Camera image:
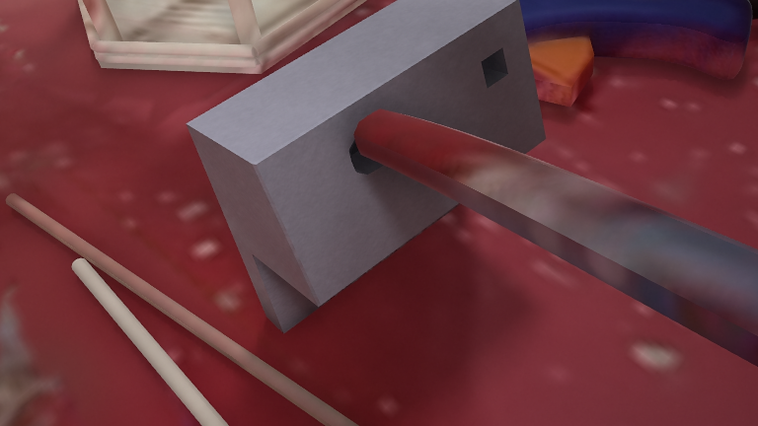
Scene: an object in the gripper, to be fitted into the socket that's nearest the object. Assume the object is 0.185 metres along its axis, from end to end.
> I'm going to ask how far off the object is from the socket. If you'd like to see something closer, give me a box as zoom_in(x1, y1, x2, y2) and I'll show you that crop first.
zoom_in(250, 0, 510, 260)
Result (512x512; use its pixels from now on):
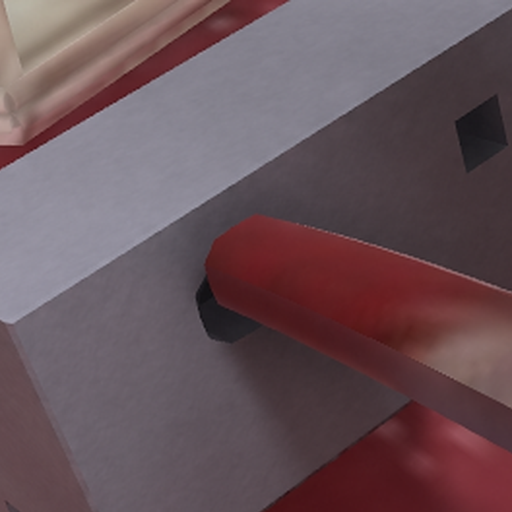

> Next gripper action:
Shift the object 3.0 mm toward the bottom of the picture and 6.2 mm to the far side. Then guide it straight in.
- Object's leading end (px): (245, 259)
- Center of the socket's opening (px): (244, 292)
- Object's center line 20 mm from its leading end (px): (377, 316)
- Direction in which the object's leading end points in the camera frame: [-0.58, -0.33, 0.75]

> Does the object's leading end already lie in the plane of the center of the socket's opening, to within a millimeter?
No
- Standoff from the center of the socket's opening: 5.7 mm
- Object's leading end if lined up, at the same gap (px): (277, 307)
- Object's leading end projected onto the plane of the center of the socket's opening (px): (212, 245)
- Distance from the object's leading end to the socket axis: 6.9 mm
